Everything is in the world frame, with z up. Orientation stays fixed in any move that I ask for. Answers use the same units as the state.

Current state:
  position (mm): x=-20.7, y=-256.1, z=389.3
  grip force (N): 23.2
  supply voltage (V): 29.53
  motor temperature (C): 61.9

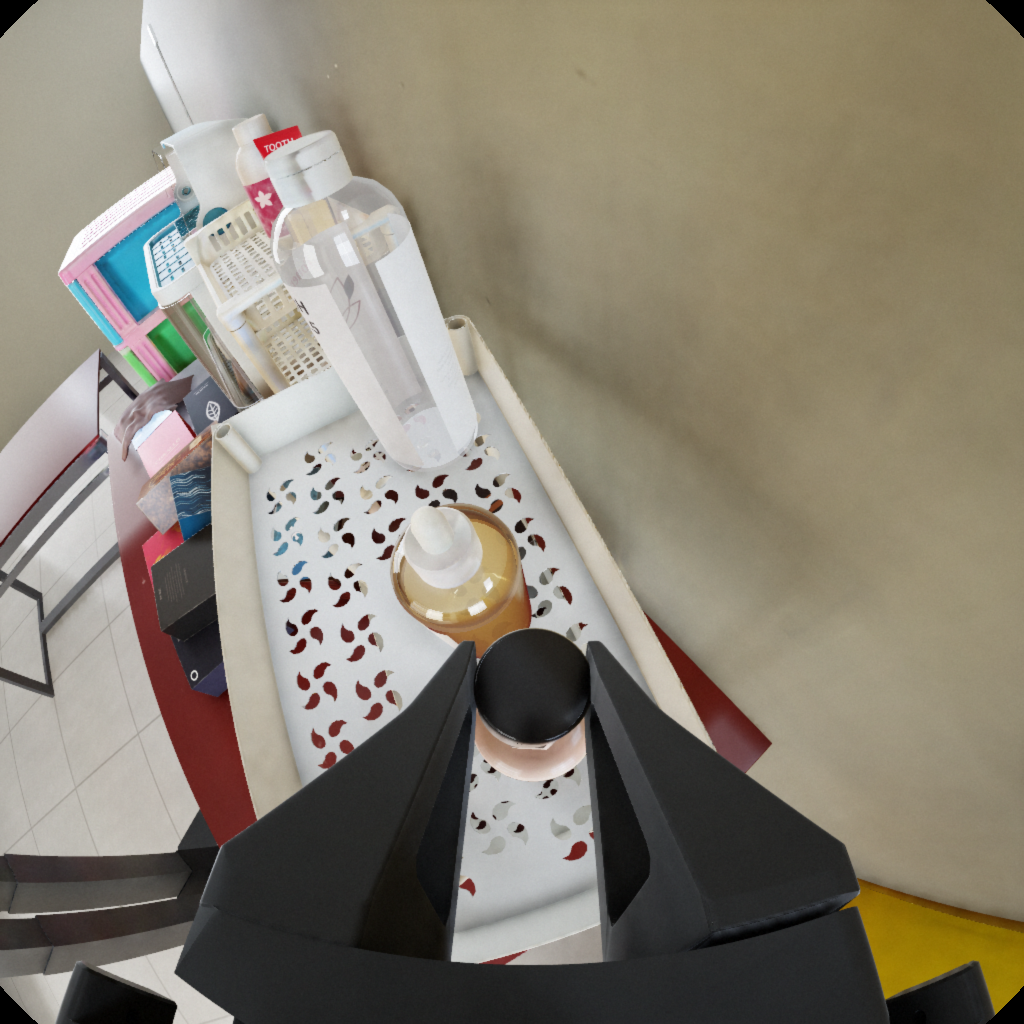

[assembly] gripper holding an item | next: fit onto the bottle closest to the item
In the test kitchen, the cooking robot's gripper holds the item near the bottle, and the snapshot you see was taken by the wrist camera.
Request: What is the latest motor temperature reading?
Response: 61.9 C
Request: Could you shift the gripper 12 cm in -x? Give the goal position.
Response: x=-140.7, y=-256.1, z=389.3
